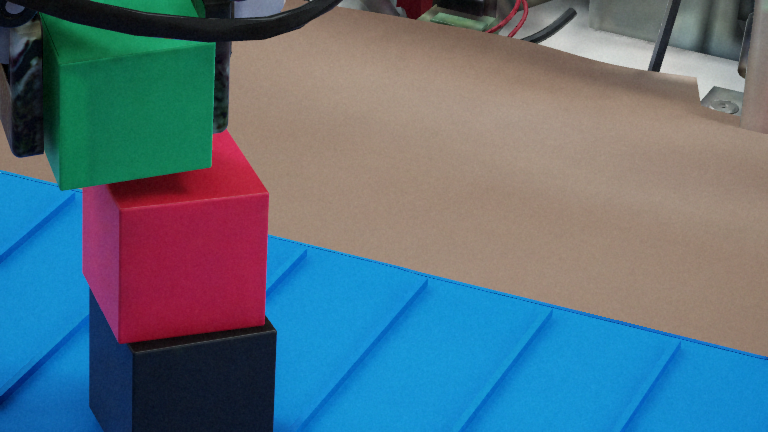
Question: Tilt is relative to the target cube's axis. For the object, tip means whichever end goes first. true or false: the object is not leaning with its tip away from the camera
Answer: false
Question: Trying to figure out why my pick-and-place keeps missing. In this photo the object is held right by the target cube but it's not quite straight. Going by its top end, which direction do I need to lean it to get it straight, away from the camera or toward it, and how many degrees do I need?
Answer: Away from the camera, 12°
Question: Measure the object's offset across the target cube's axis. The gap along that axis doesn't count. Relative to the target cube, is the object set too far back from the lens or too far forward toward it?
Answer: Too far forward toward the lens, 1.2 mm.
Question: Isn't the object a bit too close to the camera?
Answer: Yes
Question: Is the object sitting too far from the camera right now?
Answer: No
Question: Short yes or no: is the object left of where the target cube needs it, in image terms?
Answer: Yes
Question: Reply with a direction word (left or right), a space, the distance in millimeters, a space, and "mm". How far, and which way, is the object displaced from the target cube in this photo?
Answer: left 13.4 mm
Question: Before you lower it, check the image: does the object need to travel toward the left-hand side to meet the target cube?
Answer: No
